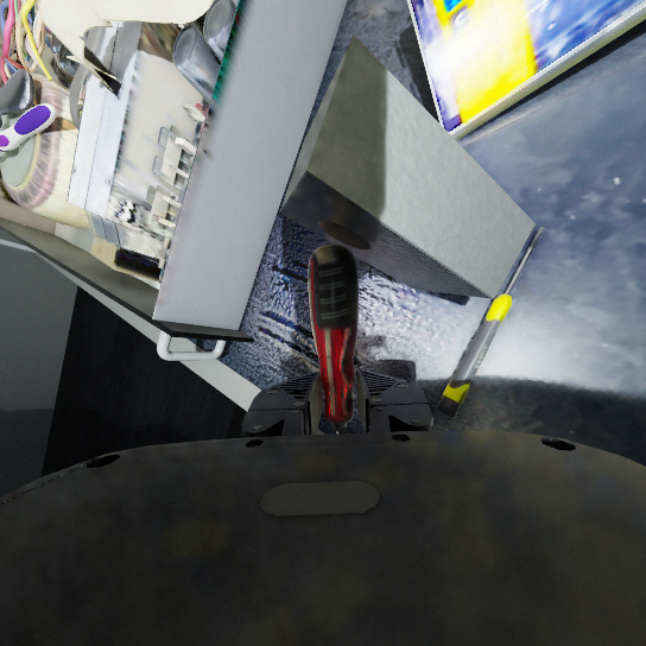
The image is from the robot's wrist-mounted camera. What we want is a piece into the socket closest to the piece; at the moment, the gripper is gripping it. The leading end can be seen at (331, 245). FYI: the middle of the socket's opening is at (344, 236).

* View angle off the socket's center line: 76 deg
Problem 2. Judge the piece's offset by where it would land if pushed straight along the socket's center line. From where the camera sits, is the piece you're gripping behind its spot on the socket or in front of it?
Behind
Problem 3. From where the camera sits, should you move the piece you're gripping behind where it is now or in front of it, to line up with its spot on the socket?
In front
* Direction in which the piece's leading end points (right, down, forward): [-0.05, -0.98, -0.21]
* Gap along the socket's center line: 5.6 mm
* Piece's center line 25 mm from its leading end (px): (333, 287)
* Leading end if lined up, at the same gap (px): (340, 245)
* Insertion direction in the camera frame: [0.39, -0.90, -0.21]
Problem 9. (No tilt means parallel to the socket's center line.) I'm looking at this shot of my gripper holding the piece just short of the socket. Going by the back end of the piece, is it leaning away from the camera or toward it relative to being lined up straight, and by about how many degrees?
Toward the camera, 3°
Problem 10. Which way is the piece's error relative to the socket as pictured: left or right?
Left
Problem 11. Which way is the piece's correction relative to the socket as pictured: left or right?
Right
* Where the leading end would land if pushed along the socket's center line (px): (335, 236)
